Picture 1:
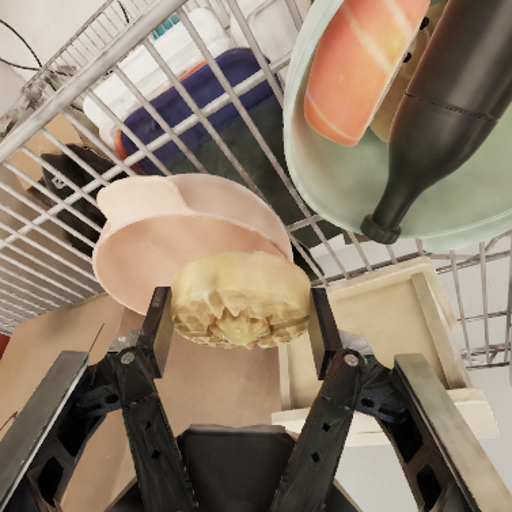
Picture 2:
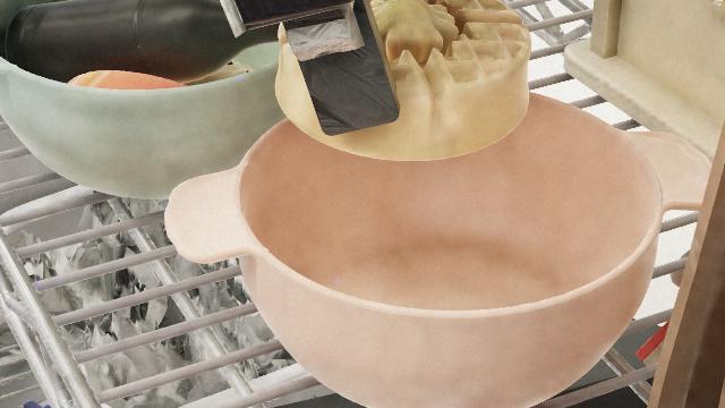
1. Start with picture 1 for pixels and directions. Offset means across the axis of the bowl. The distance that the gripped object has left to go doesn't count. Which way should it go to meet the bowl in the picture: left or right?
Left

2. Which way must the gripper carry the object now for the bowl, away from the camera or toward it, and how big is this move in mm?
Away from the camera, 18 mm.

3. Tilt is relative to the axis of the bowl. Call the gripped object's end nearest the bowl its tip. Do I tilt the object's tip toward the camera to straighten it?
No.

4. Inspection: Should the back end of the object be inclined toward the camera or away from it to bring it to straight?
The back end should be inclined 2° toward the camera.

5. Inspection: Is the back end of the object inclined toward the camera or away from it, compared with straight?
The back end is inclined 2° away from the camera.
